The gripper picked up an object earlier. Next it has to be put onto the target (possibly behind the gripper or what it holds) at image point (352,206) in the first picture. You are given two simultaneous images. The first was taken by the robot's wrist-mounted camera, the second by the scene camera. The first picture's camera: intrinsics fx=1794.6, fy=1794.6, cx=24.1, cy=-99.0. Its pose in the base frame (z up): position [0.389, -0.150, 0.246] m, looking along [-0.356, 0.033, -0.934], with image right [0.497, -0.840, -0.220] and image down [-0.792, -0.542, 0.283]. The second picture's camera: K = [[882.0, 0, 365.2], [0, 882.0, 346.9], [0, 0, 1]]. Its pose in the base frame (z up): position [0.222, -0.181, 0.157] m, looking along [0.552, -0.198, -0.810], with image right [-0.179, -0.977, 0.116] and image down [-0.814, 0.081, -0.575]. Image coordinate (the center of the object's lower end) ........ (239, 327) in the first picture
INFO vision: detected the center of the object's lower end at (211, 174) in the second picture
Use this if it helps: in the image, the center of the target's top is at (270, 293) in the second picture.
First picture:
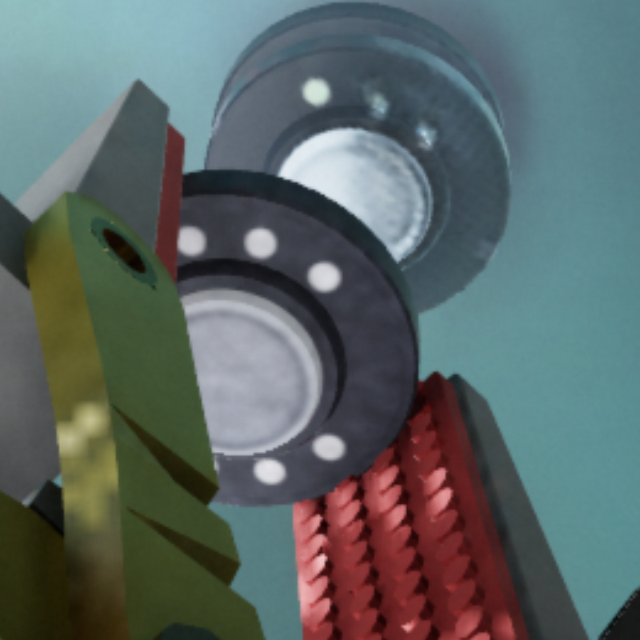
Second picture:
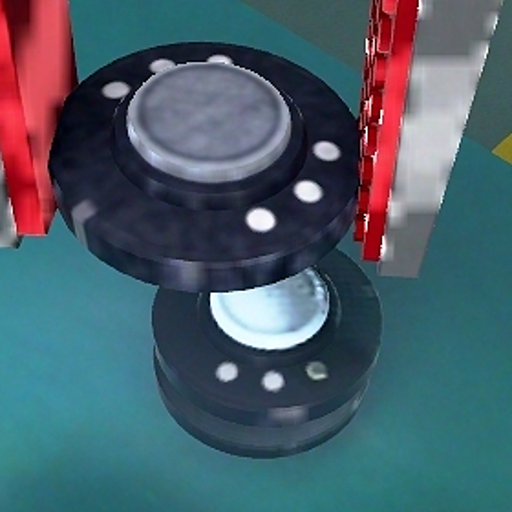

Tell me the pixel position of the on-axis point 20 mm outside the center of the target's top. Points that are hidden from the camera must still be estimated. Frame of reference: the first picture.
(343, 289)

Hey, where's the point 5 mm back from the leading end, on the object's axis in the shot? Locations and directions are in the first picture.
(233, 353)

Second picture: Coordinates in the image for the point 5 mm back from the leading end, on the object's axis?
(210, 143)

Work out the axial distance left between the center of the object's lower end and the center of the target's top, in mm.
30.1

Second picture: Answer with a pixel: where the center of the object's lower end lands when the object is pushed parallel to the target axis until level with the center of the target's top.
(216, 324)

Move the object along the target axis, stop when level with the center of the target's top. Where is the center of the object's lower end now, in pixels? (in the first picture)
(267, 198)

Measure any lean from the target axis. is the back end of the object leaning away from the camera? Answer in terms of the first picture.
yes

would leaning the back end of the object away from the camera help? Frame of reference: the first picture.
no

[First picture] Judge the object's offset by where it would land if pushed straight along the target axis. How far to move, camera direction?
1.0 mm toward the camera.

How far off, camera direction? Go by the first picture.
1.0 mm too far from the camera.

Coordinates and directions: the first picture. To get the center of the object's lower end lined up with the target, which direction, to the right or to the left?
Right

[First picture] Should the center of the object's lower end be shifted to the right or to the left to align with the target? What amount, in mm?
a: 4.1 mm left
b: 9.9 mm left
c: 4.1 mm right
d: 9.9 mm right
d
